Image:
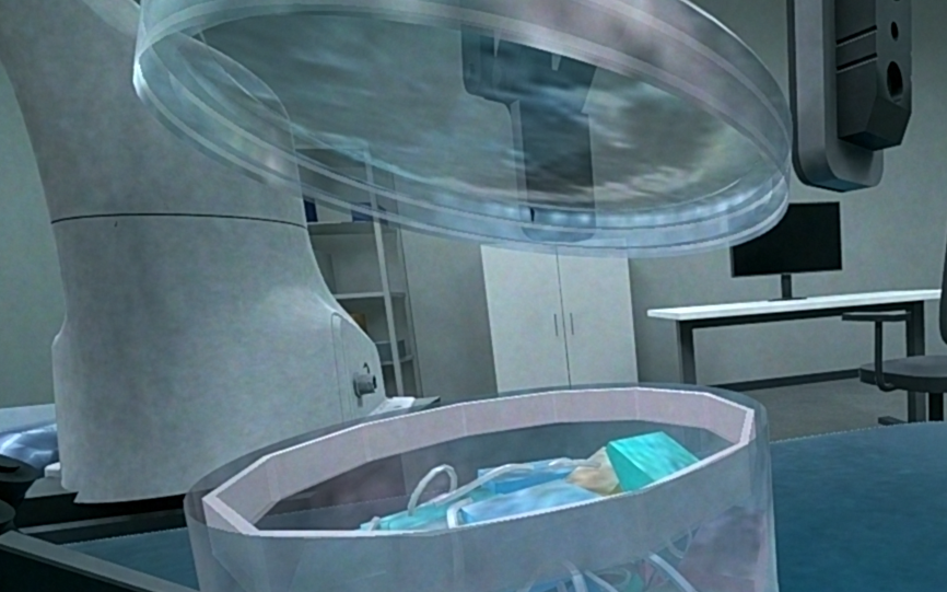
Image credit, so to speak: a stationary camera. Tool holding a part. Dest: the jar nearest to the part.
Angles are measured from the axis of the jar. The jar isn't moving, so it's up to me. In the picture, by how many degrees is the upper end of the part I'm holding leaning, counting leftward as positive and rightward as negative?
-10°

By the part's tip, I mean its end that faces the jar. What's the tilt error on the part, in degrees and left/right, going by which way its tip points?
10° left

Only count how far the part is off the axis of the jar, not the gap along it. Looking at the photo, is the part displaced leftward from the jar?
No

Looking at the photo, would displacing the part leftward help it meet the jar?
Yes

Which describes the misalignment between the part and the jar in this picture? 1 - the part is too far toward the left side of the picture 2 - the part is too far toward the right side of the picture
2

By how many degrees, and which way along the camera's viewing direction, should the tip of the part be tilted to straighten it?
6° away from the camera

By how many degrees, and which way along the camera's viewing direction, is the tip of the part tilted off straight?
6° toward the camera

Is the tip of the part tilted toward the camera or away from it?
toward
